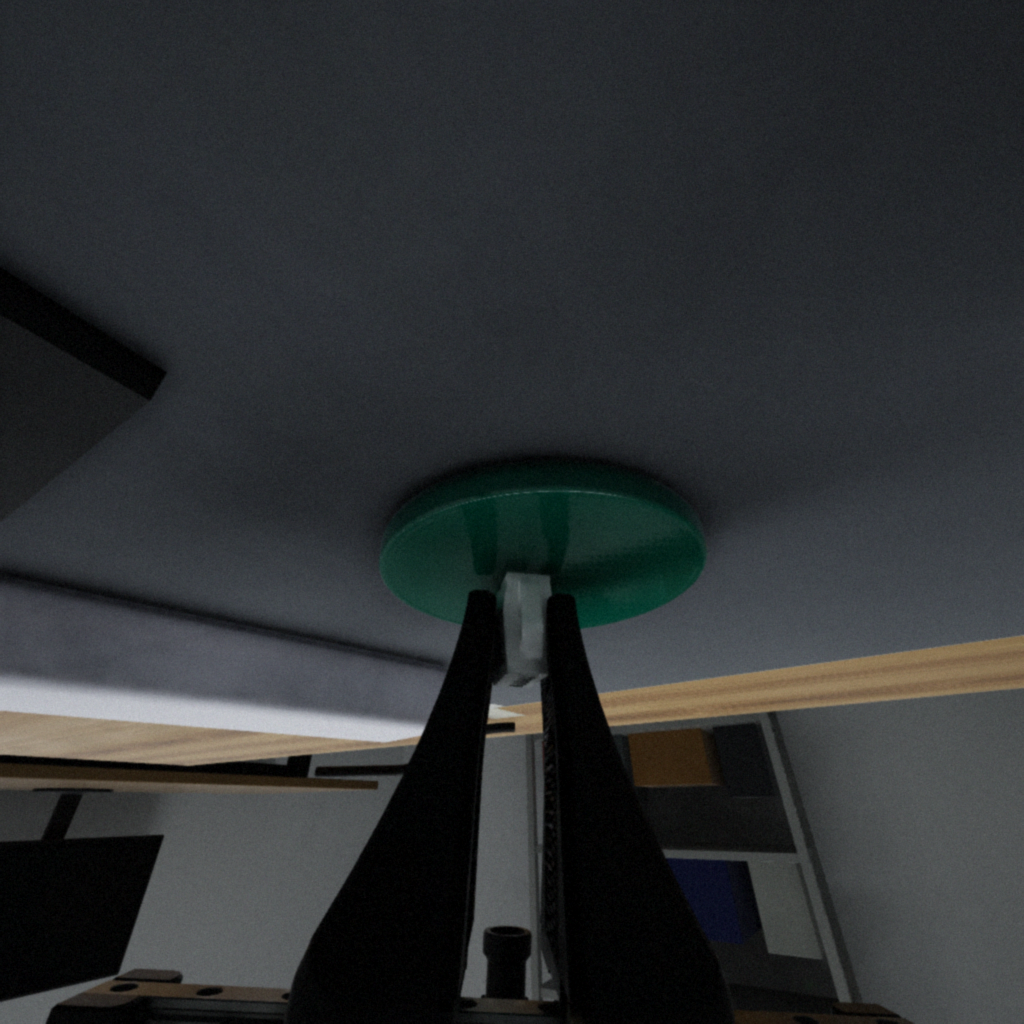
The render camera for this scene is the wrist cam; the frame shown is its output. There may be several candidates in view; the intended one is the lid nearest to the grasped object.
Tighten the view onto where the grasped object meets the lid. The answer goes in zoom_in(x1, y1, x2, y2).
zoom_in(250, 330, 840, 920)
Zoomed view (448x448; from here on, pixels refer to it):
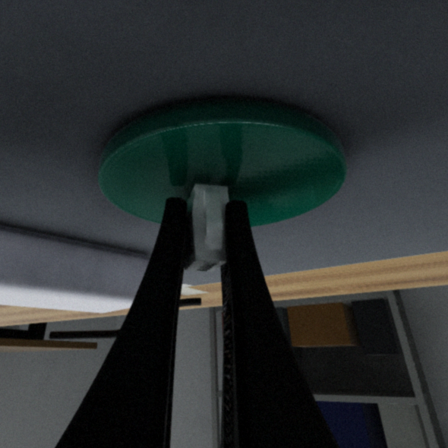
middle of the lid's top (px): (220, 191)
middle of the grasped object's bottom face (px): (204, 195)
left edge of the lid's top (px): (102, 194)
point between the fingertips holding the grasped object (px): (204, 213)
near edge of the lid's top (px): (221, 120)
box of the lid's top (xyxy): [97, 120, 347, 230]
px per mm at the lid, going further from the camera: 1.2
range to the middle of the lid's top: 12.6 cm
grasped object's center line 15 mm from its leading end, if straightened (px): (205, 237)
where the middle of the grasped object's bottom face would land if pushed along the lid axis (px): (204, 192)
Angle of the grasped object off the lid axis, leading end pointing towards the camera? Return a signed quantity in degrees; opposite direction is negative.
+5
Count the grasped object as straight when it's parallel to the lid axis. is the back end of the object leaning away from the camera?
yes
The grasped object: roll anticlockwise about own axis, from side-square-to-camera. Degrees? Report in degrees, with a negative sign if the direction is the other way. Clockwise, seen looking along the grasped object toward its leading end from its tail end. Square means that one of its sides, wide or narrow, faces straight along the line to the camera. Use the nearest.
-12
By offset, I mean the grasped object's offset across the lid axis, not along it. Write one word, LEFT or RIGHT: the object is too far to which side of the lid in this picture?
LEFT
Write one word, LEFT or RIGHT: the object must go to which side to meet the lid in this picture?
RIGHT
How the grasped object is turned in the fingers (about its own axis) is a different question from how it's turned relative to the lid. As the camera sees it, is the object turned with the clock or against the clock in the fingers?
with
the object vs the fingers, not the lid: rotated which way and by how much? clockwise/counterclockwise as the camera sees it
clockwise, 9°
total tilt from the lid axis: 5°
